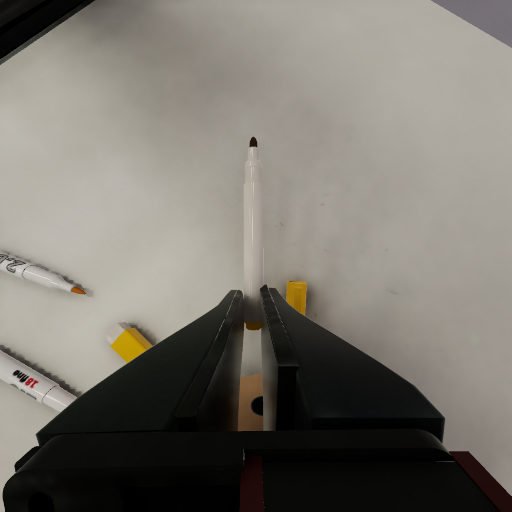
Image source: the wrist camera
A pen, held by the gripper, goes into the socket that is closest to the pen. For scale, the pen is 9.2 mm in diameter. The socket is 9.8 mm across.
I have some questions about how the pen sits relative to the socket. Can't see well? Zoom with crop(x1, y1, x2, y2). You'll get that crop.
crop(160, 260, 380, 480)
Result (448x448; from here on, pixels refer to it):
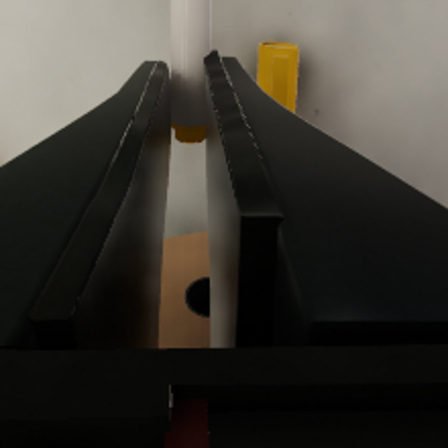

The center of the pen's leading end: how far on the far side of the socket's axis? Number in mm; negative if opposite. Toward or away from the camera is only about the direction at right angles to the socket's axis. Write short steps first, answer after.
Leading end at (190, 139), socket at (208, 296)
Gap along the axis ≈ 34.6 mm
Pushed straight in, it lands at (193, 268)
Its miss has a component of 28.3 px away from the camera
Scale that way ≈ 3.44 px/mm
Offset = 28.3 / 3.44 = 8.2 mm
Answer: 8.2

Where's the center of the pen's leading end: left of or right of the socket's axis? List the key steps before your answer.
Leading end at (190, 139), socket at (208, 296)
Gap along the axis ≈ 34.6 mm
Pushed straight in, it lands at (193, 268)
Its miss has a component of 15.1 px left
Scale that way ≈ 4.25 px/mm
Offset = 15.1 / 4.25 = 3.6 mm
Answer: left

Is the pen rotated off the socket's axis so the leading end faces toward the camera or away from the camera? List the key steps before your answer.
If it were straight, the pen would be seen about 60° from end-on
It's seen about 71° from end-on
Its back end leans 71 - 60 = 11° away from the camera, so its leading end points toward the camera
Answer: toward

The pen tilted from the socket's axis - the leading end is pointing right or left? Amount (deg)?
left, 1 degree
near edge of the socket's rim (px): (209, 315)
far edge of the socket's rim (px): (208, 278)
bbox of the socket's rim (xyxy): [187, 278, 230, 315]
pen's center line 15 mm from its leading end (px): (190, 73)
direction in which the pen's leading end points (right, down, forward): [0.00, 1.00, 0.03]
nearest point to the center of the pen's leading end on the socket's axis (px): (207, 159)
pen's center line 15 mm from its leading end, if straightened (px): (189, 77)
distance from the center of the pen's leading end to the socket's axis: 9.0 mm
